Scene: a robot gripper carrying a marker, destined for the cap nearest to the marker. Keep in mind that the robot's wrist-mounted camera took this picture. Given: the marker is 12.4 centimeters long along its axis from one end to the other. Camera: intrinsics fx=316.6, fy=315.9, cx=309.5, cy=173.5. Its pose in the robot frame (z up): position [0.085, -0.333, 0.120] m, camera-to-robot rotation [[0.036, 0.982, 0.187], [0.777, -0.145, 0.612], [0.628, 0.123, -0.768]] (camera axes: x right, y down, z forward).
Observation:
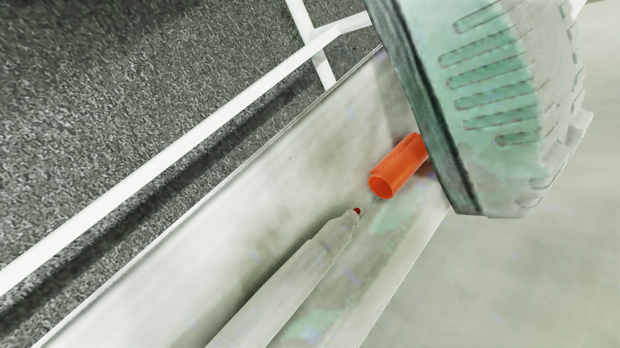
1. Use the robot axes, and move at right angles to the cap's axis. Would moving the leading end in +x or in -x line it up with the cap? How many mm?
0.0 mm

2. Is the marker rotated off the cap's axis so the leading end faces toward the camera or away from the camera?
Toward

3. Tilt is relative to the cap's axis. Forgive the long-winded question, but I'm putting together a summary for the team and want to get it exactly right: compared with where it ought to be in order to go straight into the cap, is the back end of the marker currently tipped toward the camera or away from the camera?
Away

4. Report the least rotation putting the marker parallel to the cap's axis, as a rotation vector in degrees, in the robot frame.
[0, 0, -3]

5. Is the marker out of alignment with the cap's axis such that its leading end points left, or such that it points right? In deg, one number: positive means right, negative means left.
-2

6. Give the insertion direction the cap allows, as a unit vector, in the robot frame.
[-0.44, 0.90, -0.01]

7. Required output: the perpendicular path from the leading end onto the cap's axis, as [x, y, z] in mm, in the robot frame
[0.0, 0.0, 0.4]

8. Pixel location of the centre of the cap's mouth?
[380, 187]

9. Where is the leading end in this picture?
[358, 209]

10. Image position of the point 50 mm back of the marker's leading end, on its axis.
[291, 284]

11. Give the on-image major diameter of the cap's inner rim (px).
27 px

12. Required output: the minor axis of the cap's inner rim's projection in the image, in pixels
16 px

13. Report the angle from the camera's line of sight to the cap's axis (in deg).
54°

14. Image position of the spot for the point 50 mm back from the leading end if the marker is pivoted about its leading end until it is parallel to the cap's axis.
[288, 281]
